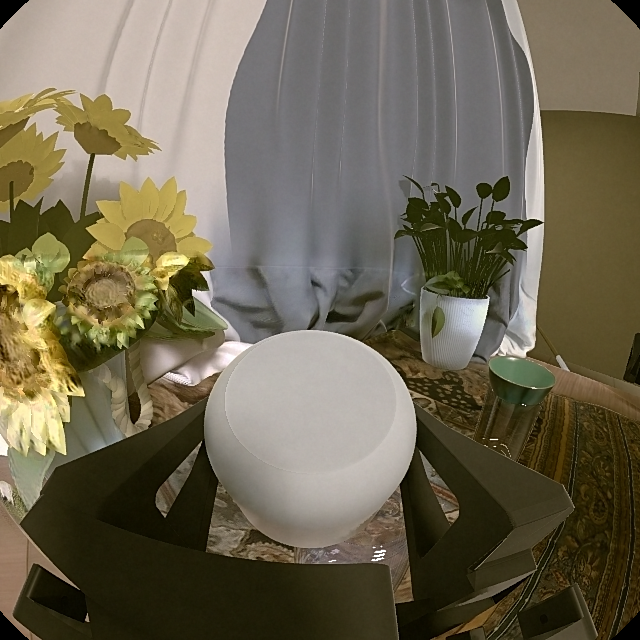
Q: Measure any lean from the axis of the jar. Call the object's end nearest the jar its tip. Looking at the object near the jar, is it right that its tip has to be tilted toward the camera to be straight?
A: Yes
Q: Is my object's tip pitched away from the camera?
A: Yes.
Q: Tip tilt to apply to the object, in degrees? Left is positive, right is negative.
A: -2.9°
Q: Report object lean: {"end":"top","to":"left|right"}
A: {"end":"top","to":"right"}
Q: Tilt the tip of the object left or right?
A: Right
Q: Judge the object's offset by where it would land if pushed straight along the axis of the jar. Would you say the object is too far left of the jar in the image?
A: Yes
